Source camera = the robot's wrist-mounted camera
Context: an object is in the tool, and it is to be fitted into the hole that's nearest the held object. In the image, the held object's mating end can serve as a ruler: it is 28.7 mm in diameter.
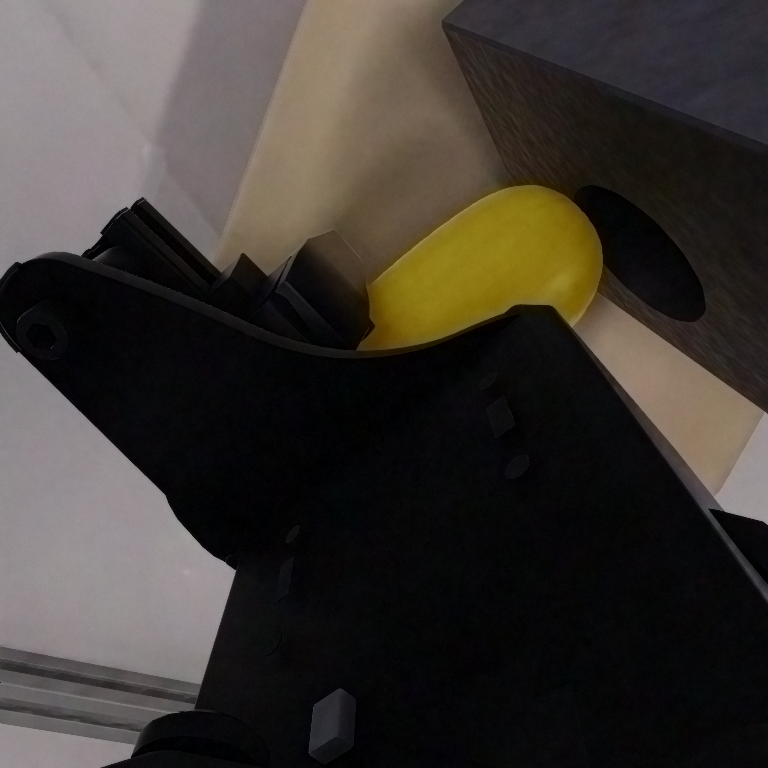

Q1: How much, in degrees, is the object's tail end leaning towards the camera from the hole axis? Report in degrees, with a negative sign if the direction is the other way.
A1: -4
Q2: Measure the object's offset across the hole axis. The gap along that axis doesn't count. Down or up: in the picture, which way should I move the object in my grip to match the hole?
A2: down
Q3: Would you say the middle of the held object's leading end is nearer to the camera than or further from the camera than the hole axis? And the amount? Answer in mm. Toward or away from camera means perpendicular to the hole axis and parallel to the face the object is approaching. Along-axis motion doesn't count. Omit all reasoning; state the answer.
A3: 3.7 mm further
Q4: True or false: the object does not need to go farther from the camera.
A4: True
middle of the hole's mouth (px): (635, 255)
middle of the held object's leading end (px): (579, 213)
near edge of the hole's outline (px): (668, 234)
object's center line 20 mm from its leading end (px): (495, 288)
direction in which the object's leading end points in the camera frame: [0.74, -0.66, -0.12]
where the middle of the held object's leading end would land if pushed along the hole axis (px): (583, 210)
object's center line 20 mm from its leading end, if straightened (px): (495, 286)
